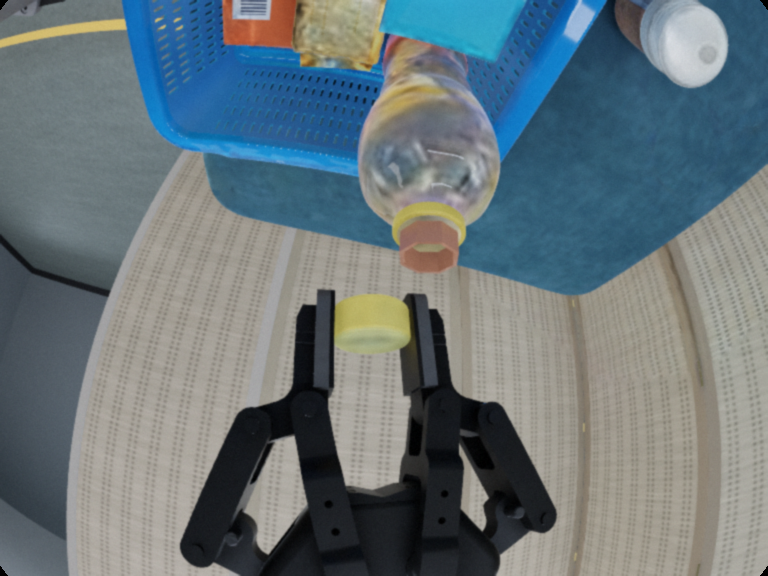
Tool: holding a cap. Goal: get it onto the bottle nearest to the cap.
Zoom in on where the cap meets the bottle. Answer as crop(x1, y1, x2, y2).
crop(250, 140, 520, 410)
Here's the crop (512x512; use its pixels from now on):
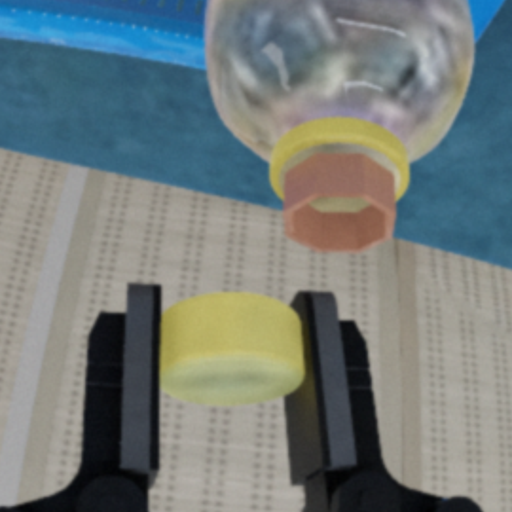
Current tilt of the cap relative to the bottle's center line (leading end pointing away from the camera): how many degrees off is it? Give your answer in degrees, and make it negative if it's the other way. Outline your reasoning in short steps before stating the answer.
Leading end at (228, 322)
10 mm back along its center line: (229, 368)
If it were straight, that would be at (223, 368)
The difference has a component of 0.4 px toward the camera
At about 1.68 px/mm, that's 0.4 / 1.68 = 0.2 mm
Its back end leans asin(0.2 / 10) = 1° that way, so its leading end points away from the camera
Final answer: 1
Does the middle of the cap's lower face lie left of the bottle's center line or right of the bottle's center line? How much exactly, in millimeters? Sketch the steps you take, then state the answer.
Leading end at (228, 322), bottle at (339, 225)
Gap along the axis ≈ 18.3 mm
Pushed straight on, it lands at (236, 245)
Its miss has a component of 101.8 px left
Scale that way ≈ 4.76 px/mm
Offset = 101.8 / 4.76 = 21.4 mm
Final answer: Left, 21.4 mm
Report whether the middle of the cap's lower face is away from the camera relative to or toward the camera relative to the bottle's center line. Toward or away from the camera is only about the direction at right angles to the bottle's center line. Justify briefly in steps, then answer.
Leading end at (228, 322), bottle at (339, 225)
Gap along the axis ≈ 18.3 mm
Pushed straight on, it lands at (236, 245)
Its miss has a component of 26.5 px away from the camera
Scale that way ≈ 2.49 px/mm
Offset = 26.5 / 2.49 = 10.6 mm
Final answer: Away
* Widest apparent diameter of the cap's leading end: 143 px
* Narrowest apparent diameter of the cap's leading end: 60 px
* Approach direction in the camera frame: [0.08, -0.89, 0.46]
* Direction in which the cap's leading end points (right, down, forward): [-0.04, -0.88, 0.48]
